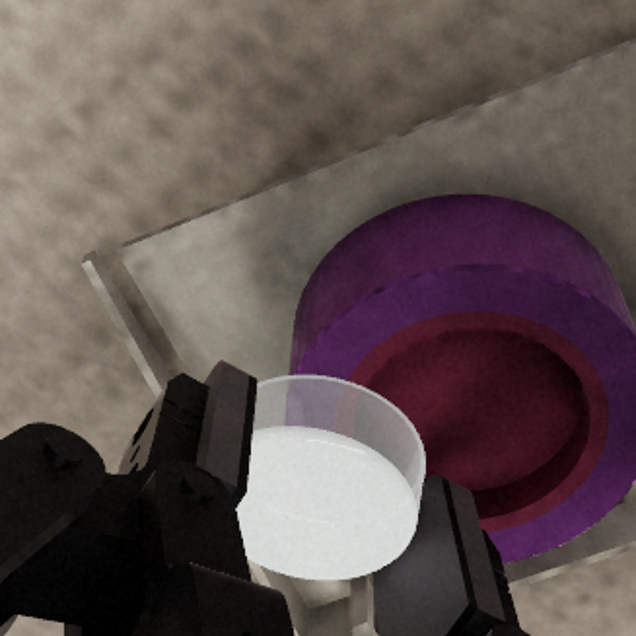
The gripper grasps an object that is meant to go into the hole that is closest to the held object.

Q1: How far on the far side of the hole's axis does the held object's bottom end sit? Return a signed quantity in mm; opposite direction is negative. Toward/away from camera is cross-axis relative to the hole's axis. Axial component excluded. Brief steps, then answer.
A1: Leading end at (320, 453), hole at (472, 428)
Gap along the axis ≈ 6.6 mm
Pushed straight in, it lands at (321, 429)
Its miss has a component of 6.2 px towards the camera
Scale that way ≈ 4.45 px/mm
Offset = 6.2 / 4.45 = 1.4 mm
So: -1.4

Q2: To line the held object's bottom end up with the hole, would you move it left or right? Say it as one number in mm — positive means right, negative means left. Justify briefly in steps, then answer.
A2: Leading end at (320, 453), hole at (472, 428)
Gap along the axis ≈ 6.6 mm
Pushed straight in, it lands at (321, 429)
Its miss has a component of 150.6 px left
Scale that way ≈ 5.51 px/mm
Offset = 150.6 / 5.51 = 27.3 mm
So: 27.3

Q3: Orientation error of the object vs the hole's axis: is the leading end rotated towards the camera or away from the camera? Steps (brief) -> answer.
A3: Leading end at (320, 453)
10 mm back along its center line: (309, 498)
If it were straight, that would be at (318, 492)
The difference has a component of 6.2 px away from the camera
At about 4.68 px/mm, that's 6.2 / 4.68 = 1.3 mm
Its tail end leans asin(1.3 / 10) = 7° that way, so its leading end points towards the camera
So: towards

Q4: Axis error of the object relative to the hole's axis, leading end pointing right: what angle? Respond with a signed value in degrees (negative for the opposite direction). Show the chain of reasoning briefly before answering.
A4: Leading end at (320, 453)
10 mm back along its center line: (309, 498)
If it were straight, that would be at (318, 492)
The difference has a component of 8.9 px left
At about 5.95 px/mm, that's 8.9 / 5.95 = 1.5 mm
Its tail end leans asin(1.5 / 10) = 9° that way, so its leading end points right
So: 9

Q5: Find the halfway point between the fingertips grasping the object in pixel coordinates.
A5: (316, 486)

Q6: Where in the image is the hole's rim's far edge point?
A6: (473, 519)

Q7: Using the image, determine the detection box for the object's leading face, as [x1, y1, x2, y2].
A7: [216, 374, 426, 524]

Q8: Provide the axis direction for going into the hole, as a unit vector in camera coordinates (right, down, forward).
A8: [-0.03, -0.41, 0.91]

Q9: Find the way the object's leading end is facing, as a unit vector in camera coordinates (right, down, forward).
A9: [0.12, -0.53, 0.84]

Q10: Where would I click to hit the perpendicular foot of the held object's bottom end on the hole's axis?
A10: (475, 451)
